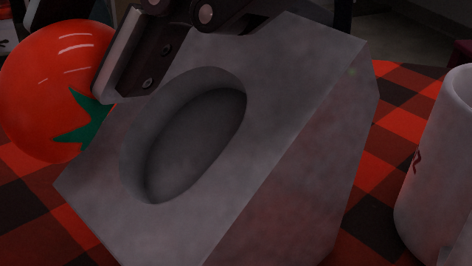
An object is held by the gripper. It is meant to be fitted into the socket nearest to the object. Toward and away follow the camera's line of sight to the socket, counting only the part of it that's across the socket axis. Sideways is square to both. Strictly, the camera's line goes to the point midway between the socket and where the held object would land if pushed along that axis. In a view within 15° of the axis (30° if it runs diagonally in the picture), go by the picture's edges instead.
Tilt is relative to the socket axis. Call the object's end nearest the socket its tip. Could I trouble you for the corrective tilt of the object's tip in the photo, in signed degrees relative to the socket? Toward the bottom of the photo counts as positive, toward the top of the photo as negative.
+14°
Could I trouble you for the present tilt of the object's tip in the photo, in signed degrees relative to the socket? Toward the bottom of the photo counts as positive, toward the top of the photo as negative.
-14°
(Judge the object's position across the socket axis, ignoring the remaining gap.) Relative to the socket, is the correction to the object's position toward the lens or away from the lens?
Toward the lens
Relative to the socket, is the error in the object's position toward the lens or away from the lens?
Away from the lens
